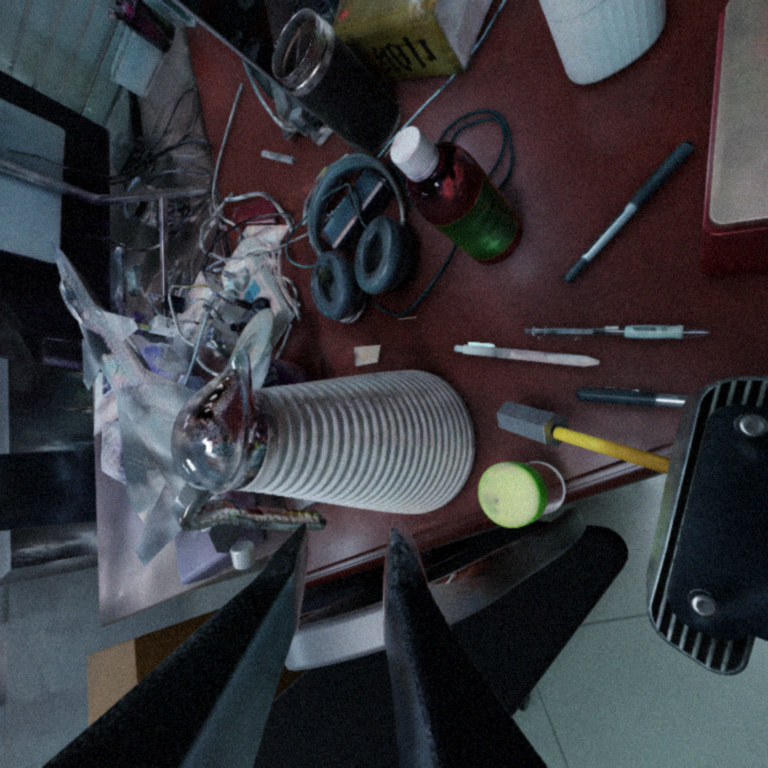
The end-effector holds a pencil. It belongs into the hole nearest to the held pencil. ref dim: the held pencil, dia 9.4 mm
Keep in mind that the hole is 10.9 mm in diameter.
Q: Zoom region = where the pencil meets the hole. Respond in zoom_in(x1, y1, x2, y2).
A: zoom_in(510, 370, 610, 470)
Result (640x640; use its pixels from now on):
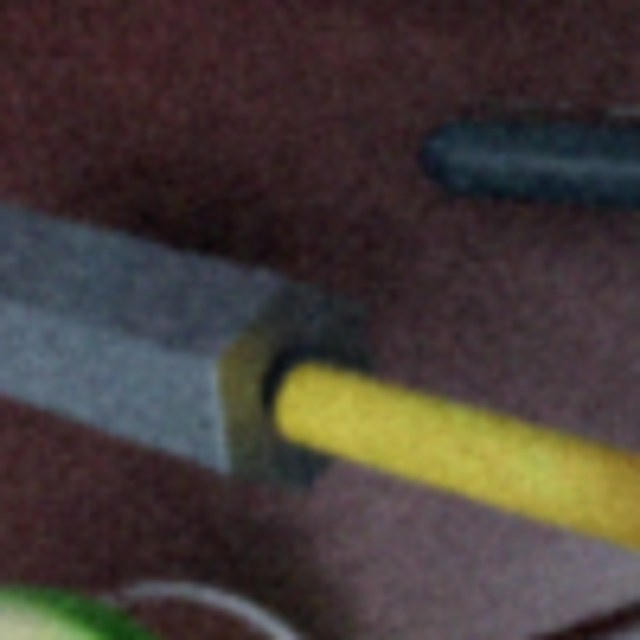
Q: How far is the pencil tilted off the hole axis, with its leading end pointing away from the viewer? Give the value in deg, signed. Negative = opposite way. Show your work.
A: If it were straight, the pencil would be seen about 49° from end-on
It's seen about 51° from end-on
Its rear end leans 51 - 49 = 2° away from the viewer, so its leading end points toward the viewer
Answer: -2
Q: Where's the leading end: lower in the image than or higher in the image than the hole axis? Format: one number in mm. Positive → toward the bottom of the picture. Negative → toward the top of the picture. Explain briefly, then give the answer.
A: Leading end at (306, 402), hole at (296, 385)
Gap along the axis ≈ 2.0 mm
Pushed straight in, it lands at (293, 398)
Its miss has a component of 13.1 px toward the bottom of the picture
Scale that way ≈ 8.62 px/mm
Offset = 13.1 / 8.62 = 1.5 mm
Answer: 1.5
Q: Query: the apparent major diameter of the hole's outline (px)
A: 94
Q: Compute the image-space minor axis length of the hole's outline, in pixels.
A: 67
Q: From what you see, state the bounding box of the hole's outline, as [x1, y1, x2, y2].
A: [260, 339, 331, 431]
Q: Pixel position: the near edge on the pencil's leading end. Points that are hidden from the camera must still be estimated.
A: (279, 394)
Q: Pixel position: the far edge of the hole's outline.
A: (328, 395)
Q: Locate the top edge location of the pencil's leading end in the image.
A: (318, 363)
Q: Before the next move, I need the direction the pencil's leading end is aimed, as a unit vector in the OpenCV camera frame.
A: [-0.42, -0.13, 0.90]
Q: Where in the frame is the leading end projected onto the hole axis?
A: (309, 389)
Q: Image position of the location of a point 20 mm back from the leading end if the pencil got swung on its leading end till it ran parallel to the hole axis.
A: (454, 448)
